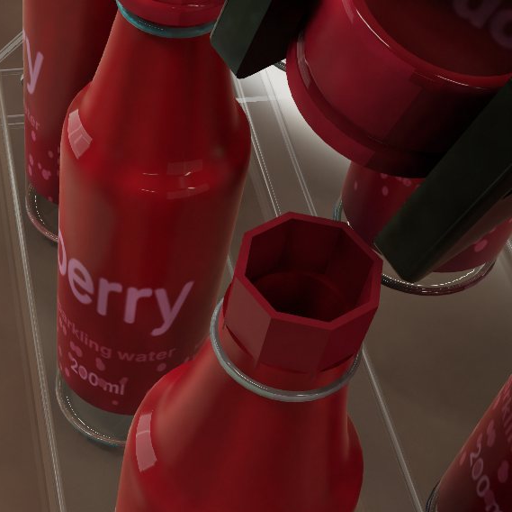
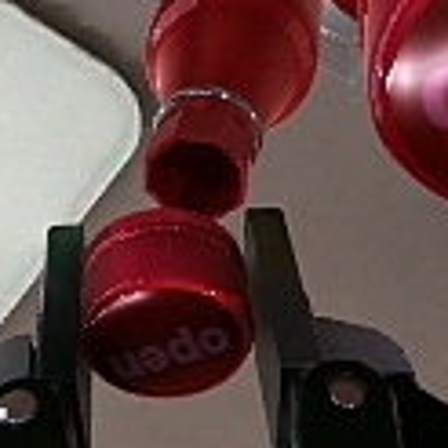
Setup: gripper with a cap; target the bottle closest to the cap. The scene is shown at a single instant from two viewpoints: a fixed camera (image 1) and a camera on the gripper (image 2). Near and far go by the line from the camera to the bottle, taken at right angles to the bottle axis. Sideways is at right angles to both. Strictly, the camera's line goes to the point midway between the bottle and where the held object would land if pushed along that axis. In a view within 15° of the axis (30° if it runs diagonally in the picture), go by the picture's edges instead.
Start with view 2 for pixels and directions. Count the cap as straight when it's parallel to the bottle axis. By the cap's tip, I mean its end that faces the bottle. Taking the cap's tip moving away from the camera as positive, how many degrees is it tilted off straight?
3°
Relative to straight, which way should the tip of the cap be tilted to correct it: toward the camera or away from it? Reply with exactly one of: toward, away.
toward
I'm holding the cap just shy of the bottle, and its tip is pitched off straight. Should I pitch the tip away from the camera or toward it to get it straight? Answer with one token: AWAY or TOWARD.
TOWARD
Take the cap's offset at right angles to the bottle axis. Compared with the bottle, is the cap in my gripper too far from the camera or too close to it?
It's too close to the camera.
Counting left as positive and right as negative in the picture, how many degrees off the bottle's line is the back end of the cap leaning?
-13°
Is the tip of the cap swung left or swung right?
It's swung left.
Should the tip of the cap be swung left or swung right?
It should be swung right.
